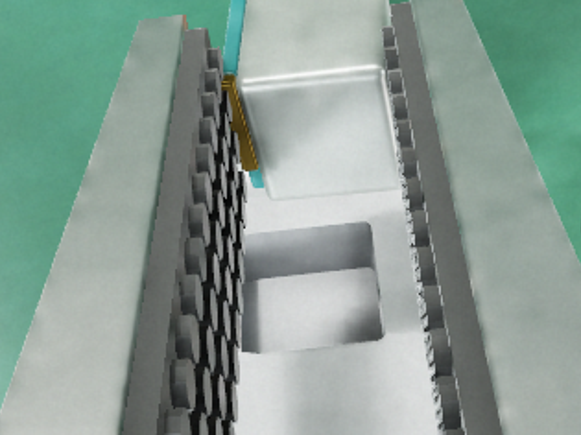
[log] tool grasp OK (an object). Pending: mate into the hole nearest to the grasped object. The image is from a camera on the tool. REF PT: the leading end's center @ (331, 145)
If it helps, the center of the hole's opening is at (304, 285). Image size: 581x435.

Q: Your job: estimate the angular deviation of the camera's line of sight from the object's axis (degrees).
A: 45.5 degrees
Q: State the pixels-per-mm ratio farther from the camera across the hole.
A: 6.6
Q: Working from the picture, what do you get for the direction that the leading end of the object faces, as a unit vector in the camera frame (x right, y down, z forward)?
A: [0.15, 0.78, 0.60]
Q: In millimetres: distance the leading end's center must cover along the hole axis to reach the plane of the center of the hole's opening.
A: 30.0 mm
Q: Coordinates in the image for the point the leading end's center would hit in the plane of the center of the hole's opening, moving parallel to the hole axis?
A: (347, 305)
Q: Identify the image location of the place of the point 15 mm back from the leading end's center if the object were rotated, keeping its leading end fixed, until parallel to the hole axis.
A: (320, 44)
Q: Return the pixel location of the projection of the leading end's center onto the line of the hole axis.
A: (281, 125)
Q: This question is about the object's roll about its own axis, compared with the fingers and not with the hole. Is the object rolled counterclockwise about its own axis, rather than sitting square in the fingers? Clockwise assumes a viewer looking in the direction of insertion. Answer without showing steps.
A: No
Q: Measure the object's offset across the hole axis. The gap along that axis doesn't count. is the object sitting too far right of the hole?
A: yes
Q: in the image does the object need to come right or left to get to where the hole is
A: left
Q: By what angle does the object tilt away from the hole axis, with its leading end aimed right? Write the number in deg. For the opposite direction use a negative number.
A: +4.6
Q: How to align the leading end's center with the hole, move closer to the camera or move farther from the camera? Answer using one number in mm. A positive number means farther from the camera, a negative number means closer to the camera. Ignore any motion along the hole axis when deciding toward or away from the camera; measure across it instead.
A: +3.9
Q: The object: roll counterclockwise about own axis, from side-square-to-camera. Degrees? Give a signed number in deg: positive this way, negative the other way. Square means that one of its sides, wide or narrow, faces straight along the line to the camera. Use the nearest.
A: -10.1
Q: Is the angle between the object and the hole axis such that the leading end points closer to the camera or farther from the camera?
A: Closer
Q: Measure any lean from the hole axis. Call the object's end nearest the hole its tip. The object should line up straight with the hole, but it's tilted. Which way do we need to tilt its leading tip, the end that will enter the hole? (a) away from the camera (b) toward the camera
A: a
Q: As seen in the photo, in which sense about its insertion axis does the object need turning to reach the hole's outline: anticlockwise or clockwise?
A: anticlockwise
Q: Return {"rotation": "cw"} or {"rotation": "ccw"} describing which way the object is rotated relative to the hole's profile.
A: {"rotation": "cw"}
